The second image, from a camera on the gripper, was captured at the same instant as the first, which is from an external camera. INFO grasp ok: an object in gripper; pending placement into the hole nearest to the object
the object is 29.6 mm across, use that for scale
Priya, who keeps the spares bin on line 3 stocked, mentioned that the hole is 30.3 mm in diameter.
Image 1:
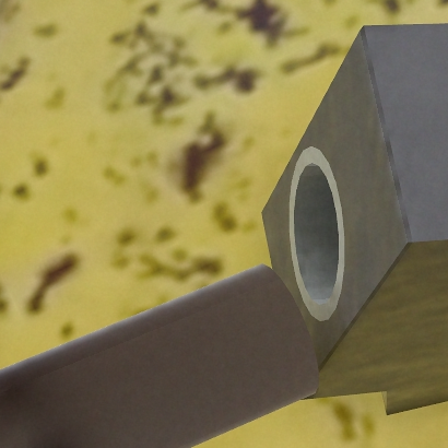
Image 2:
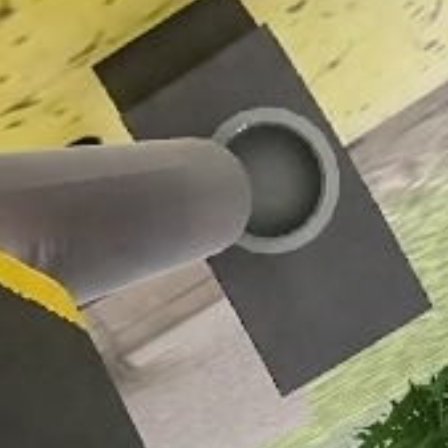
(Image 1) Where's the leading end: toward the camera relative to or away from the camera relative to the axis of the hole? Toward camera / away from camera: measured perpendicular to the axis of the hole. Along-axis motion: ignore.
toward
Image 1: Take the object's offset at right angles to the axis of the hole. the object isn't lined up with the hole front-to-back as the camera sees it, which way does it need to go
back, away from the camera
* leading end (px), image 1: (285, 329)
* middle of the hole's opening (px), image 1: (315, 233)
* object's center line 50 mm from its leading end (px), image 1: (66, 421)
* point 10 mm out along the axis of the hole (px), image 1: (271, 237)
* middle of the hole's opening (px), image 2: (269, 180)
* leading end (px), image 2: (196, 197)
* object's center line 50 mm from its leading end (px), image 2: (128, 212)
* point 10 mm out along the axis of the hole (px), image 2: (271, 180)
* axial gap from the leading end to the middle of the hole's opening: 9 mm
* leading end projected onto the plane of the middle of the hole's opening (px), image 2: (196, 197)
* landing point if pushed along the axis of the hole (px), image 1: (324, 325)
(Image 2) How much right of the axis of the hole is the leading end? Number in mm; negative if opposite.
-19
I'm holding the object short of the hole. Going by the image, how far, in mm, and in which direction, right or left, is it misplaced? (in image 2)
19 mm, left
